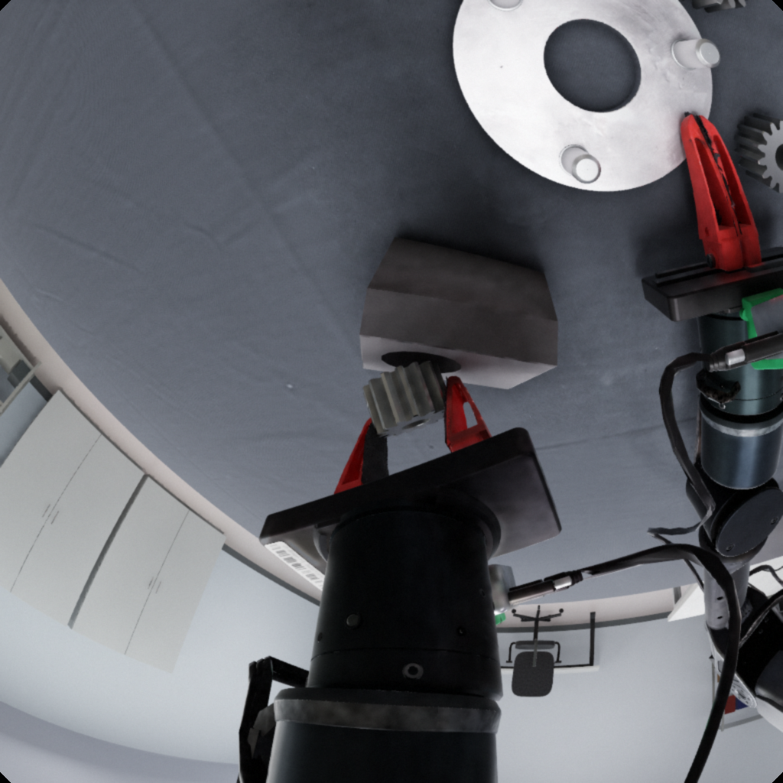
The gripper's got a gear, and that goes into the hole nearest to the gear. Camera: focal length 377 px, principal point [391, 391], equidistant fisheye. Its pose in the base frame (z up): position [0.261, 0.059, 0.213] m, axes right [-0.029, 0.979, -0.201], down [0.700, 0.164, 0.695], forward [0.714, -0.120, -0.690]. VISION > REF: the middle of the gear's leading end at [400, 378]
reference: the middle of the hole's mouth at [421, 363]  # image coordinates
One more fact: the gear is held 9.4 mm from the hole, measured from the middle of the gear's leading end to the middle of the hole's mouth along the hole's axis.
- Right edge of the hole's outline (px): [461, 368]
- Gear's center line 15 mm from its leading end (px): [409, 404]
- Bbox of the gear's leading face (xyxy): [362, 360, 437, 394]
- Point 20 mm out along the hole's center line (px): [416, 400]
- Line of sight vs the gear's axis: 73.3 deg
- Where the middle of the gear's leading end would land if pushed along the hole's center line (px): [402, 361]
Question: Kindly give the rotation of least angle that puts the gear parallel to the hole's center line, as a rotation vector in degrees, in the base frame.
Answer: [21, 4, -15]
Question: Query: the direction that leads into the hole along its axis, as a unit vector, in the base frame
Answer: [-0.57, -0.05, -0.82]
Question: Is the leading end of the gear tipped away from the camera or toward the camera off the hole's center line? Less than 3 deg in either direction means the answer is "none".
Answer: Away
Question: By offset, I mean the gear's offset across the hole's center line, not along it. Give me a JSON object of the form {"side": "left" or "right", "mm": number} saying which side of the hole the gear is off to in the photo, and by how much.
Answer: {"side": "left", "mm": 10.0}
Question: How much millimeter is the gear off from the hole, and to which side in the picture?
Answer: 10.0 mm to the left
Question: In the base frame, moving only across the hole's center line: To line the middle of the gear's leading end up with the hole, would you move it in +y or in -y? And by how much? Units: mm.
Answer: 10.0 mm +y
